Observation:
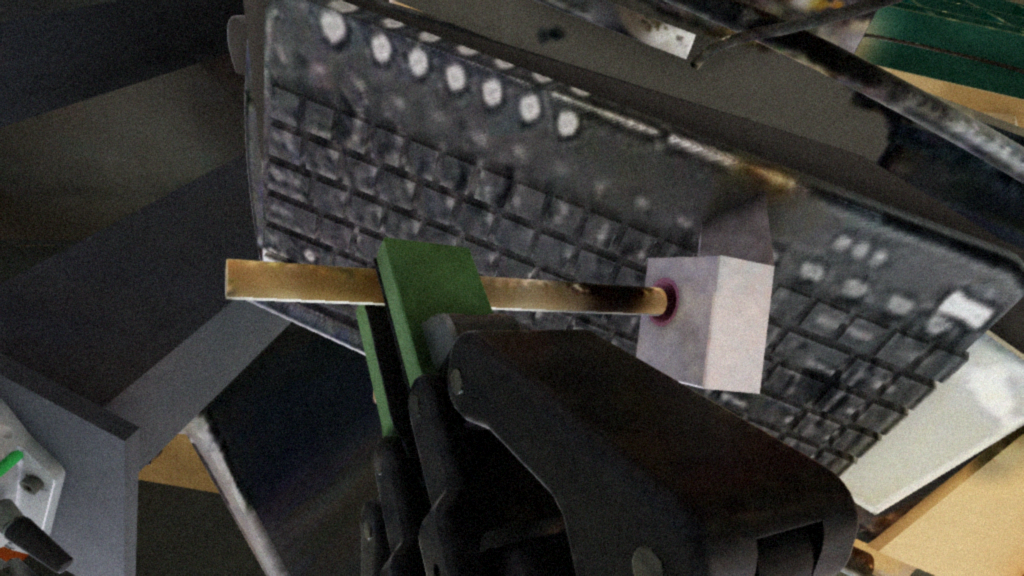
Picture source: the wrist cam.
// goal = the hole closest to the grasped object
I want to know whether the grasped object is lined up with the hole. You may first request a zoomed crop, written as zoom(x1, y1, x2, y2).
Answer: zoom(540, 210, 700, 370)
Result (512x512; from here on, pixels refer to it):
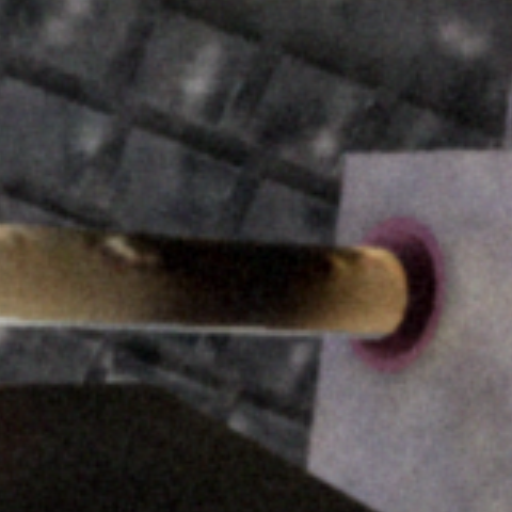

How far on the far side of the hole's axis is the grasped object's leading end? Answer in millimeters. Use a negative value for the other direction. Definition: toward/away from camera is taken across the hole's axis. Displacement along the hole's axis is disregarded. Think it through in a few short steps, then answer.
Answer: Leading end at (377, 293), hole at (392, 293)
Gap along the axis ≈ 4.1 mm
Pushed straight in, it lands at (410, 298)
Its miss has a component of 18.4 px nearer to the camera
Scale that way ≈ 6.4 px/mm
Offset = 18.4 / 6.4 = 2.9 mm
Final answer: -2.9

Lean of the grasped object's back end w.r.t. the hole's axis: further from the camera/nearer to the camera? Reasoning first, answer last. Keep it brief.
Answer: If it were straight, the grasped object would be seen about 52° from end-on
It's seen about 48° from end-on
Its back end leans 52 - 48 = 4° nearer to the camera, so its leading end points further from the camera
Final answer: Nearer
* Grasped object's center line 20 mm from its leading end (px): (215, 285)
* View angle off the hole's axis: 52 degrees
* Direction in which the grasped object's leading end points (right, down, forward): [0.87, 0.05, 0.48]
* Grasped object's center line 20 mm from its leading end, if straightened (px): (207, 266)
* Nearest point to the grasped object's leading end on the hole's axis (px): (359, 288)
